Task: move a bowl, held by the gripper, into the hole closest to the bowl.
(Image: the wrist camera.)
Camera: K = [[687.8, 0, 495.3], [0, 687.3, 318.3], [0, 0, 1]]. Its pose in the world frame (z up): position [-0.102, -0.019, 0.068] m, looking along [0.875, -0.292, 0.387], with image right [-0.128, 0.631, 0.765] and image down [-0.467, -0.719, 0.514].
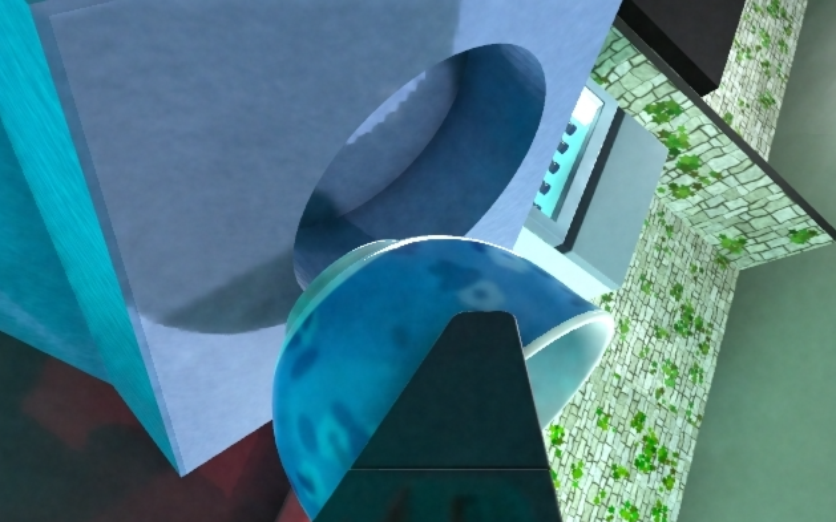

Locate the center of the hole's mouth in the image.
(429, 187)
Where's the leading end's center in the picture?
(352, 299)
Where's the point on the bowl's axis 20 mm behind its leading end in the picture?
(403, 355)
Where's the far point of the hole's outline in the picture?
(461, 238)
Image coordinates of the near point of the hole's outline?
(379, 106)
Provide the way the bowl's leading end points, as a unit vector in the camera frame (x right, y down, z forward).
[-0.67, -0.68, 0.31]
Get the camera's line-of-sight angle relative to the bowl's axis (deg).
62.6°
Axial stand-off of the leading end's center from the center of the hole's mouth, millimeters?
7.6 mm
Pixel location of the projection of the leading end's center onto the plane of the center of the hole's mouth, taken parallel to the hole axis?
(333, 278)
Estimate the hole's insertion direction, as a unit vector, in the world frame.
[0.63, 0.00, -0.77]
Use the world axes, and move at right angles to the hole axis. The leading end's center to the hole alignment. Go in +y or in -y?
+y
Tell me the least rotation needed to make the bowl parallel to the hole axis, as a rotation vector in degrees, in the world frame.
[1, 3, 1]
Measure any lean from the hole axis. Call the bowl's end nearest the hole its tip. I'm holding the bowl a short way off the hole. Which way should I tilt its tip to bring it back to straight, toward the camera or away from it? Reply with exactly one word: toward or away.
toward
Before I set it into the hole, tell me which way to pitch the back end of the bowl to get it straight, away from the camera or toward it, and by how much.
Away from the camera by 3.5°
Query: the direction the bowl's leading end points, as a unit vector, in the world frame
[0.67, -0.03, -0.74]
